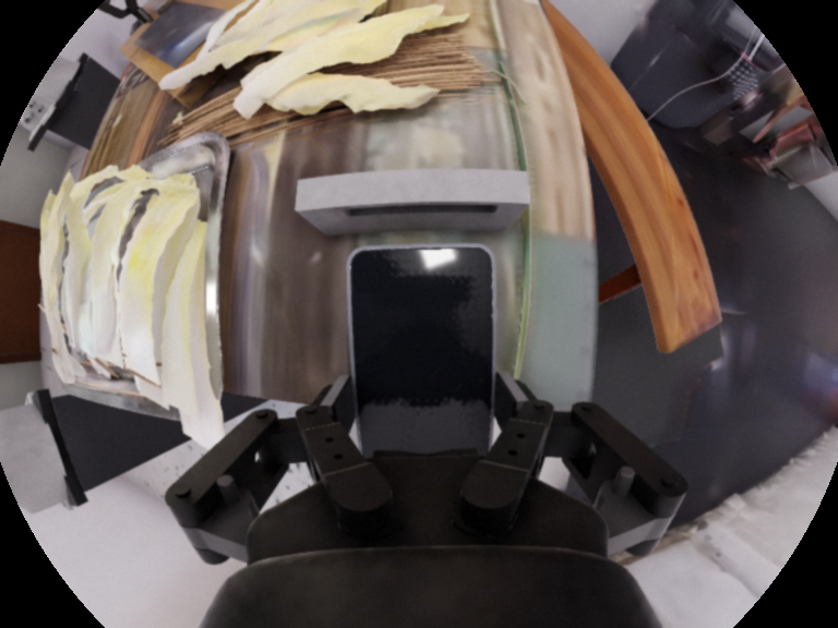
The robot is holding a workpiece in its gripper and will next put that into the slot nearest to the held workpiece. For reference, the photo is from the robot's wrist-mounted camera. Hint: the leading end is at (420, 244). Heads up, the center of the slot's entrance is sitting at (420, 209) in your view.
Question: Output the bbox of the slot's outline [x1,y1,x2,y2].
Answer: [341, 205, 499, 216]
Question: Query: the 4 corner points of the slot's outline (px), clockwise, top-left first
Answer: (341, 209), (499, 205), (494, 212), (347, 216)
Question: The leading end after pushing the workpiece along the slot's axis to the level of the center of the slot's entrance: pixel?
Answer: (420, 213)
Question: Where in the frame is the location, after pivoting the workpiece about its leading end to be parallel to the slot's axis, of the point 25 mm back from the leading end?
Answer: (421, 297)
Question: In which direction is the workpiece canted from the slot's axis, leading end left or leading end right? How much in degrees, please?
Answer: 0°
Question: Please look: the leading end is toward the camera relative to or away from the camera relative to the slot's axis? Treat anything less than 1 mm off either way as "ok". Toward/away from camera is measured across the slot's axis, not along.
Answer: away
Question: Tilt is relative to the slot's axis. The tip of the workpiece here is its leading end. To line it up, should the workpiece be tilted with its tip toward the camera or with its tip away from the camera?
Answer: Tilt it 5° with its tip away from the camera.
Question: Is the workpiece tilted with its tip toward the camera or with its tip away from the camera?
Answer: It's tilted 5° with its tip toward the camera.
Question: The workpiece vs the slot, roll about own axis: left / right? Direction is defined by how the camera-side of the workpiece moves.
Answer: right
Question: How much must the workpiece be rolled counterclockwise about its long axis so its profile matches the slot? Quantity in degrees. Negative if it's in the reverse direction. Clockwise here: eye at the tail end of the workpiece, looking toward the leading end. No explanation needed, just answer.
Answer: +2
